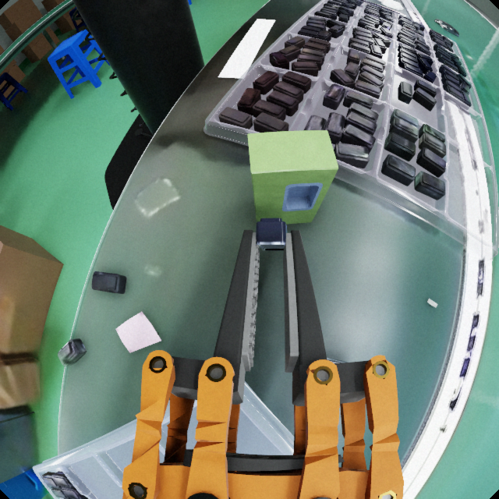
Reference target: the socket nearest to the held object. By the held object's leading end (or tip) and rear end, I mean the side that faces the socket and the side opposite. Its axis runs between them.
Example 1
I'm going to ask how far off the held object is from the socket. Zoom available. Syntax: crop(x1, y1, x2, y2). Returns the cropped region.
crop(190, 120, 370, 300)
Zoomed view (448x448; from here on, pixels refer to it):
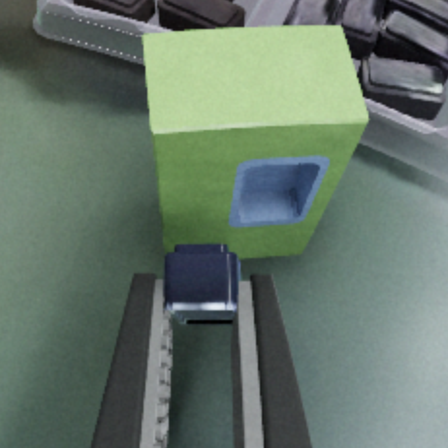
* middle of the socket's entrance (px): (275, 195)
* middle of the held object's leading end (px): (206, 256)
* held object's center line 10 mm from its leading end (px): (205, 303)
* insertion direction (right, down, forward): [-0.07, -0.97, 0.24]
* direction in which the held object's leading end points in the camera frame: [0.02, -0.99, 0.11]
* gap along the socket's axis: 13.2 mm
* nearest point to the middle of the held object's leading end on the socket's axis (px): (283, 250)
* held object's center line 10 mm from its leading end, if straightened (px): (210, 301)
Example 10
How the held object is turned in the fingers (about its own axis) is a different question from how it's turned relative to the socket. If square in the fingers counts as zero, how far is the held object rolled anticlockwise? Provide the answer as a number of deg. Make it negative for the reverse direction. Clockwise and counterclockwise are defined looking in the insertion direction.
6
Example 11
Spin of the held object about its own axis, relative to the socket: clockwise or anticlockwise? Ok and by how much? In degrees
7° anticlockwise
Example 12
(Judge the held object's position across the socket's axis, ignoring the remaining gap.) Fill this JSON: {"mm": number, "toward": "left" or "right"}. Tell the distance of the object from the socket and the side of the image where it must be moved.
{"mm": 16.7, "toward": "right"}
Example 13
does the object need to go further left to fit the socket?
no
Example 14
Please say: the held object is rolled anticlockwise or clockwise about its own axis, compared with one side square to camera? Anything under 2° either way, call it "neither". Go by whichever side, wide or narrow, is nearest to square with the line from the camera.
anticlockwise
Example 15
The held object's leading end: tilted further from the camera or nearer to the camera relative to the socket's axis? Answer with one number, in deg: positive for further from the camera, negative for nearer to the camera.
-6
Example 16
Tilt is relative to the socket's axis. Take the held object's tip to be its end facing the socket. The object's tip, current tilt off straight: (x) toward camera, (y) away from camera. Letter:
x
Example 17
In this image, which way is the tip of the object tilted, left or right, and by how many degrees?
Right, 7 degrees
